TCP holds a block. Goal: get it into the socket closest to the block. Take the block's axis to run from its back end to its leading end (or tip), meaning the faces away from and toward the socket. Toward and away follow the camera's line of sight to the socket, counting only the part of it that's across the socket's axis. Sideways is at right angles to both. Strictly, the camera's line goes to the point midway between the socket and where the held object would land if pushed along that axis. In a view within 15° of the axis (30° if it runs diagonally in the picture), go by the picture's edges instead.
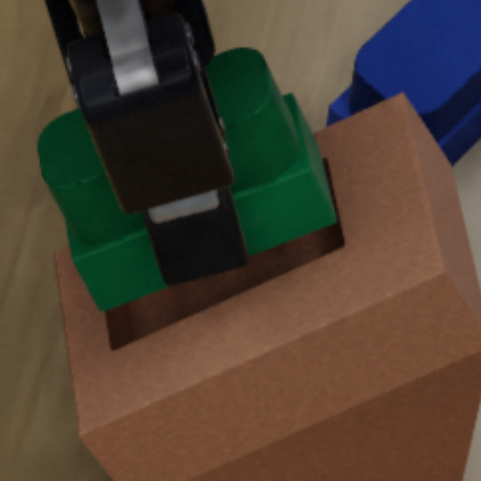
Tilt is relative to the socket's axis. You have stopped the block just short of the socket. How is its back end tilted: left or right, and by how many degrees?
Right, 7°
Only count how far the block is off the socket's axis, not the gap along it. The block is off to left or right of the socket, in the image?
Right
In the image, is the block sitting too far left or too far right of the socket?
Right
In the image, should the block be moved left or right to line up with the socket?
Left
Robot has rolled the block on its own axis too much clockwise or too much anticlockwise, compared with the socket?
anticlockwise
